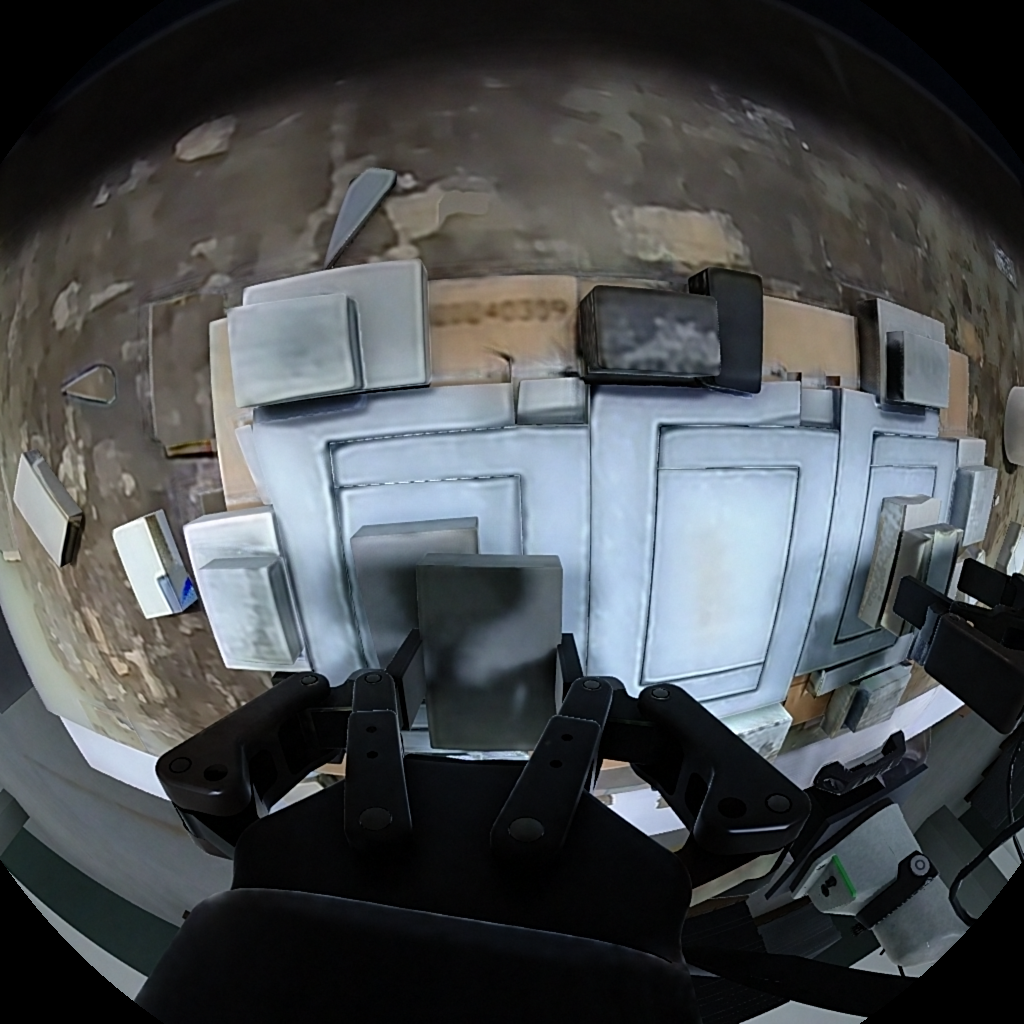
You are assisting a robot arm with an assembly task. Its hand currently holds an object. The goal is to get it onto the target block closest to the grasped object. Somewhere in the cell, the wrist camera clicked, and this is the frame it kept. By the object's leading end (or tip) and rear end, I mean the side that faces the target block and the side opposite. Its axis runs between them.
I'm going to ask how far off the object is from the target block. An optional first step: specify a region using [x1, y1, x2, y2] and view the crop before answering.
[150, 350, 630, 830]
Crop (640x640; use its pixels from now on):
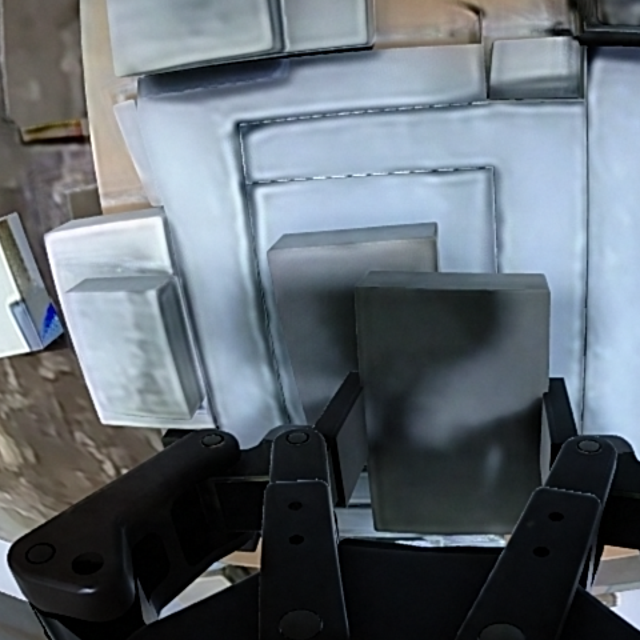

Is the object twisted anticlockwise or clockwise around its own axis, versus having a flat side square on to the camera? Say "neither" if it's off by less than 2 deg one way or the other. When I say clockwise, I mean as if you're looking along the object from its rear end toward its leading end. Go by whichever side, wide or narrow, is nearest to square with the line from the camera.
Anticlockwise

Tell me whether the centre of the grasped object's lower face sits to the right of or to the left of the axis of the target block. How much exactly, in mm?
Right, 29.4 mm

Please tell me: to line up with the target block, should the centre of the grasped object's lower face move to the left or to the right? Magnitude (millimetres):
Left, 29.4 mm

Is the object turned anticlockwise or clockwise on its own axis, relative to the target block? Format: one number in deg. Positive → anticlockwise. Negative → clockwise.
-3

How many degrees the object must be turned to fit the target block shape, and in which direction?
3° counterclockwise

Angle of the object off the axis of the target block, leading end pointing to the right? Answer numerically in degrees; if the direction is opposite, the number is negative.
5

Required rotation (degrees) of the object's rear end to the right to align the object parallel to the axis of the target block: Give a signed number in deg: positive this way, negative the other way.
5

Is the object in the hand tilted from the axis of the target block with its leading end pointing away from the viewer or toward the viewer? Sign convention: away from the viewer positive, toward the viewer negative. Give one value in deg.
6

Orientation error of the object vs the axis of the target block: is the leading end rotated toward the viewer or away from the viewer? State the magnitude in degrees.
Away, 6 deg

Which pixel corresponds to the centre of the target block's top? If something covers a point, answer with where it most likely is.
[365, 367]

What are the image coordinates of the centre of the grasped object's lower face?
[458, 398]

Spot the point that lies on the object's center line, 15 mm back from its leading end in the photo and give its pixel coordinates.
[454, 422]

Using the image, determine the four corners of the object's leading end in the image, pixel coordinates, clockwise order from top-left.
[367, 269], [547, 271], [538, 502], [384, 498]

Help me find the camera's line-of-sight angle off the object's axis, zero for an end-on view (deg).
27 deg

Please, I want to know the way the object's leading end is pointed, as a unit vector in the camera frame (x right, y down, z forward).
[0.03, -0.15, 0.99]

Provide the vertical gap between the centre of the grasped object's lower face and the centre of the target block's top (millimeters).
11.7 mm

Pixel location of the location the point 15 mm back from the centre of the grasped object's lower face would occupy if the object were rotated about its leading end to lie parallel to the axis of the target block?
[459, 427]

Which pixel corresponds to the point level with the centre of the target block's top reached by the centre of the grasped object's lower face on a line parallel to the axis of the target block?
[458, 377]

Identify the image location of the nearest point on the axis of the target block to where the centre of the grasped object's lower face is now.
[359, 386]
